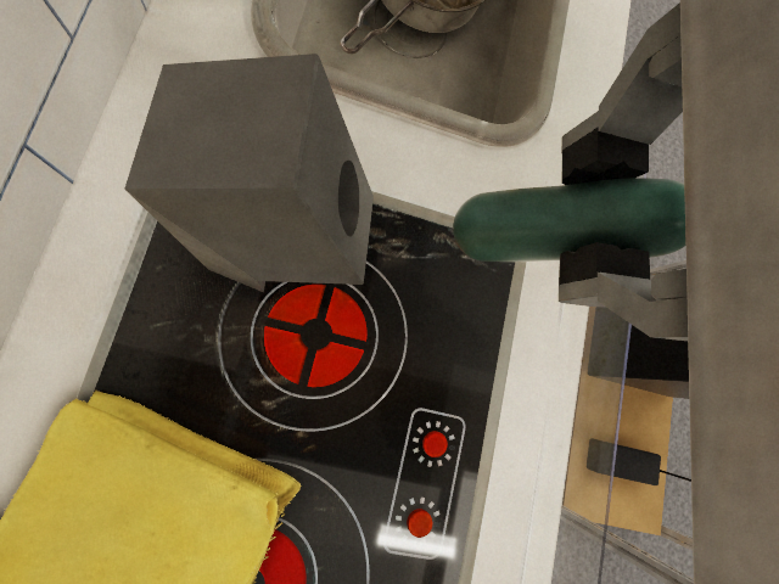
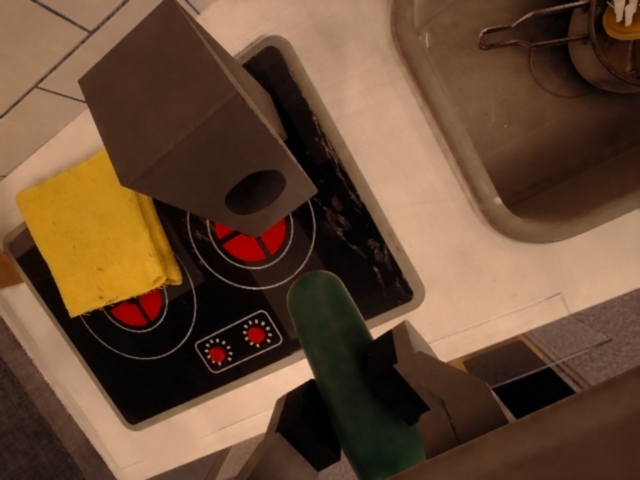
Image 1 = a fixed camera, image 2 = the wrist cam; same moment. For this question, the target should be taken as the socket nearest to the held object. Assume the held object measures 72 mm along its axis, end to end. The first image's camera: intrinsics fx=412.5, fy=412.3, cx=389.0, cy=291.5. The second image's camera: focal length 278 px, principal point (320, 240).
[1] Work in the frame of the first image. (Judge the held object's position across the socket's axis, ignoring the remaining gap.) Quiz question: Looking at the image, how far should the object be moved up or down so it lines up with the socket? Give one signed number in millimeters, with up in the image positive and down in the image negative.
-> +10.3 mm
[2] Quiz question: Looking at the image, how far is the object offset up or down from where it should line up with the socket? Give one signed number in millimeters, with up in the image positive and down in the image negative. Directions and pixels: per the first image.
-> -10.3 mm
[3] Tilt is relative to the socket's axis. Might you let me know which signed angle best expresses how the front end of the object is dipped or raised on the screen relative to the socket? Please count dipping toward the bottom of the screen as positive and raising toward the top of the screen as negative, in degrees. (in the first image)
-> +3.8°
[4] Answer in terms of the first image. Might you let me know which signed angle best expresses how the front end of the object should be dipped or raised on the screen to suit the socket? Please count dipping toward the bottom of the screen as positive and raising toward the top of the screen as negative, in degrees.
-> -3.8°
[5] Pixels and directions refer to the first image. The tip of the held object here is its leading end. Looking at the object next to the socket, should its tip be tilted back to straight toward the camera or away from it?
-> Its tip should be tilted back toward the camera.
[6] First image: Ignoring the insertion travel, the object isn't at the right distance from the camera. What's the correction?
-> Bring it closer to the camera.
